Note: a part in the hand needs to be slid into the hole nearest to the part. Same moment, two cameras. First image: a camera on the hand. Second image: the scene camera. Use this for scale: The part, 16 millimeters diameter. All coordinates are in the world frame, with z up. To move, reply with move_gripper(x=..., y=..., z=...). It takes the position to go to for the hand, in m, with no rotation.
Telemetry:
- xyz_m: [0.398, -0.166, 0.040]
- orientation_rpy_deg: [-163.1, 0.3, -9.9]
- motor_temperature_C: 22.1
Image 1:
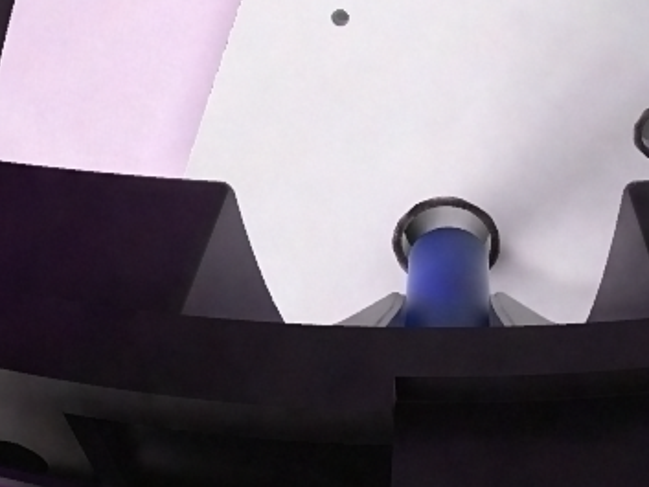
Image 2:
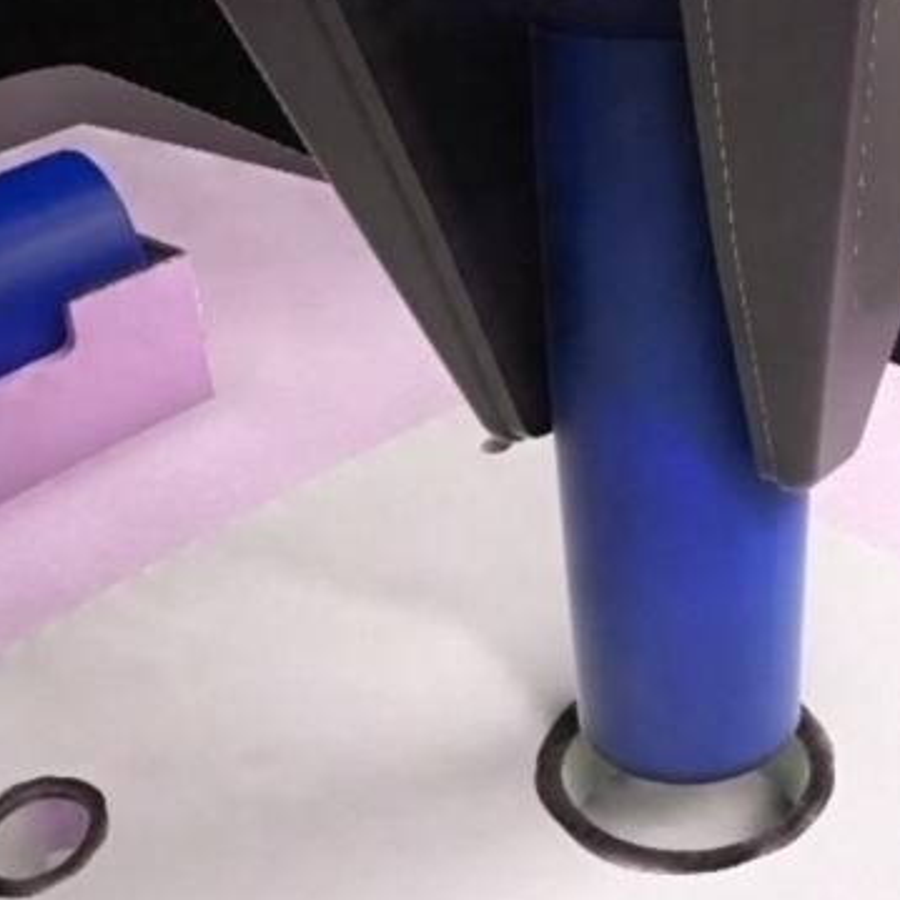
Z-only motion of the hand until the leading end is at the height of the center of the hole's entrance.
move_gripper(x=0.398, y=-0.166, z=0.037)
